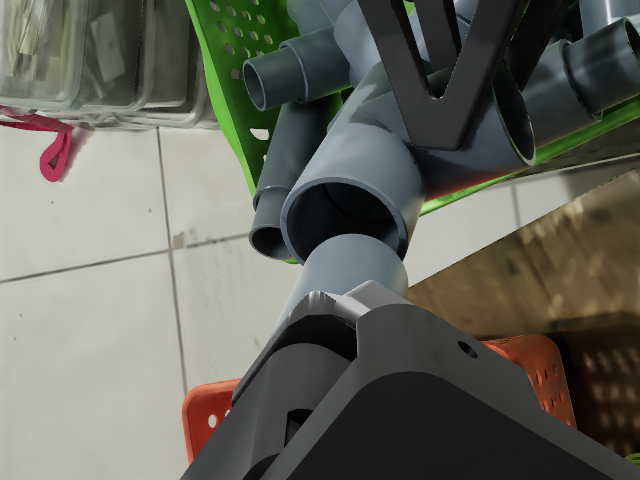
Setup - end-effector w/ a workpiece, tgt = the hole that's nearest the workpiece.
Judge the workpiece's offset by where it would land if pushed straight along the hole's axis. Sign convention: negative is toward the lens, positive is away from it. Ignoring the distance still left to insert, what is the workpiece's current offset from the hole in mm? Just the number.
9.3
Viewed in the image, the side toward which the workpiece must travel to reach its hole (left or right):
Left
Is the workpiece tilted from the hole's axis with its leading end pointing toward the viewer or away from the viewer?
Away
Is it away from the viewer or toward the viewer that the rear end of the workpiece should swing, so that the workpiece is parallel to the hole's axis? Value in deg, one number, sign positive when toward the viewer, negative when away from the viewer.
-17
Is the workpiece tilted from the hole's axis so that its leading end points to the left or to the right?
Left
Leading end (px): [354, 284]
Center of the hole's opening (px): [342, 233]
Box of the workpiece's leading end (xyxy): [301, 233, 408, 332]
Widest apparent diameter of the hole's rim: 114 px
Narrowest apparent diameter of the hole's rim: 92 px
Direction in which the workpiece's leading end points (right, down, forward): [0.15, -0.33, 0.93]
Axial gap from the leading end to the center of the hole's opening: 7.2 mm
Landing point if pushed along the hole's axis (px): [360, 269]
